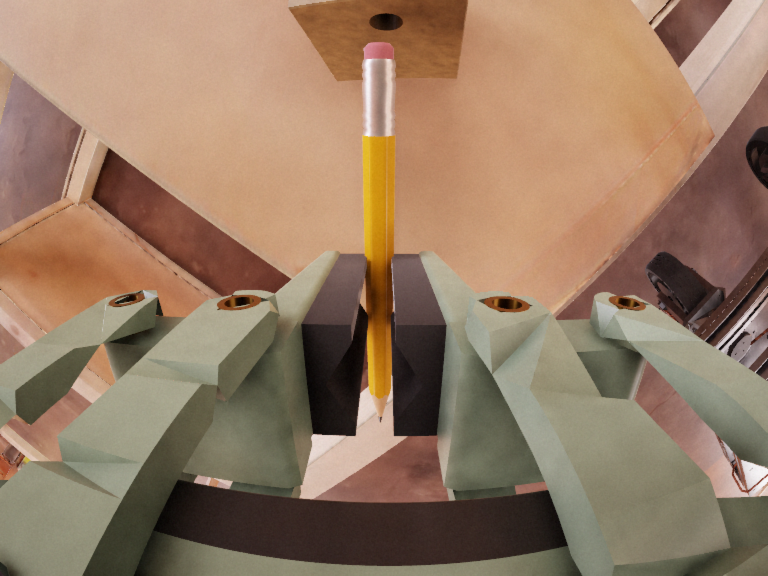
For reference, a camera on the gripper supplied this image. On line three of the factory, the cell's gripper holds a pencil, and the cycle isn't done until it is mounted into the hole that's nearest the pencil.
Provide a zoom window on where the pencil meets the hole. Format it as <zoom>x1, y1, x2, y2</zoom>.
<zoom>310, 0, 500, 190</zoom>
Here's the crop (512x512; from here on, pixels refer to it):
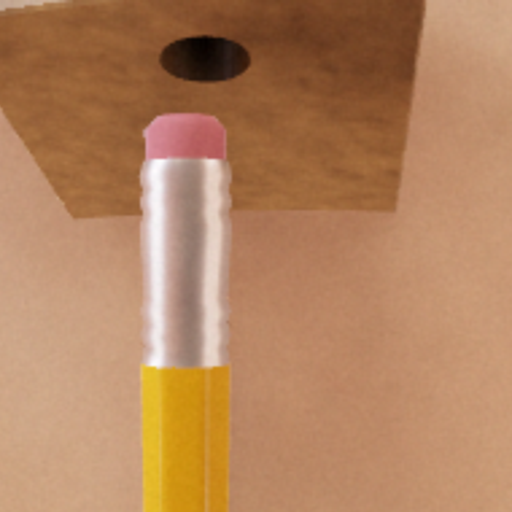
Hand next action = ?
Tilt the pencil's back end 23° to the near side, pivoting on its leading end. Shift the pencil 1.6 mm right and 5.4 mm to the far side. Then push it straight in.
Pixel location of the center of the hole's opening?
(205, 60)
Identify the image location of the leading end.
(185, 117)
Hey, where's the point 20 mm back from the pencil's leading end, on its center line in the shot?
(185, 340)
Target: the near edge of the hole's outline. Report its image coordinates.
(206, 35)
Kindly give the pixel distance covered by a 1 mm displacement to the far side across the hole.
5.5
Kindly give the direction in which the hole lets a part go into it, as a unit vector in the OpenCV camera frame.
[0.02, -0.99, -0.14]
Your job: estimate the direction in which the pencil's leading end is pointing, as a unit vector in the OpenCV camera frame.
[0.00, -0.86, -0.52]
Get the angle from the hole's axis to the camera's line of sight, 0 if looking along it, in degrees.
56°
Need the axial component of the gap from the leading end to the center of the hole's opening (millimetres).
9.8 mm
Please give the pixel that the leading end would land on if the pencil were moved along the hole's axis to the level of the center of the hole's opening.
(188, 28)
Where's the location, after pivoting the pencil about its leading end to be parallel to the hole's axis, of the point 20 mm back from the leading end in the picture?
(180, 330)
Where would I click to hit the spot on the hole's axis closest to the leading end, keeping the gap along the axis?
(203, 146)
